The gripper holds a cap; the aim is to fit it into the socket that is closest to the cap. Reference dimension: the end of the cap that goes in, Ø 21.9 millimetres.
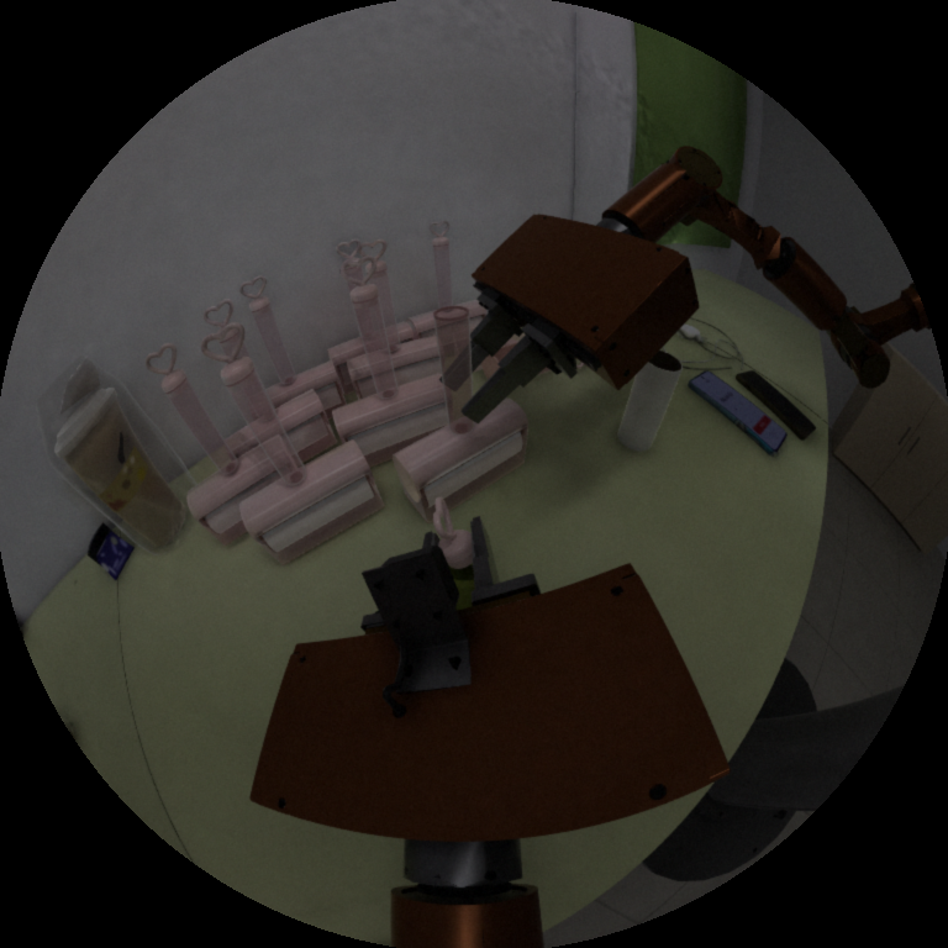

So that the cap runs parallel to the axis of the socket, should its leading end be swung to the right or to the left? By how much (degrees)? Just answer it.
22 degrees left
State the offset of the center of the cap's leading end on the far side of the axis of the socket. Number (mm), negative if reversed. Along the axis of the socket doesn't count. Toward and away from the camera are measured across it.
-3.1
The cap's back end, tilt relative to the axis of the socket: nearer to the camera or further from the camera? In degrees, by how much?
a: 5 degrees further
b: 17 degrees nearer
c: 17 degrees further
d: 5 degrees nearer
b
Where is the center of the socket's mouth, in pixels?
(464, 572)
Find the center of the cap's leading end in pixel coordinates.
(462, 557)
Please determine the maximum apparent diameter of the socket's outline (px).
37
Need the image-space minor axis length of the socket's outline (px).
17
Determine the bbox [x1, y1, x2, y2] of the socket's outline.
[445, 564, 482, 580]
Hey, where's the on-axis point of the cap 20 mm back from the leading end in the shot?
(449, 533)
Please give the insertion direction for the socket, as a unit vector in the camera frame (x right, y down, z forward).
[-0.02, 0.98, 0.17]
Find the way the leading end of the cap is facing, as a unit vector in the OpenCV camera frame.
[0.35, 0.83, 0.43]
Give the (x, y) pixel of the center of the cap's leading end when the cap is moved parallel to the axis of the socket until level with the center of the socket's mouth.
(462, 574)
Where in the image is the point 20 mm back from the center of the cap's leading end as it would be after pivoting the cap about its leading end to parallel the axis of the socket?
(463, 526)
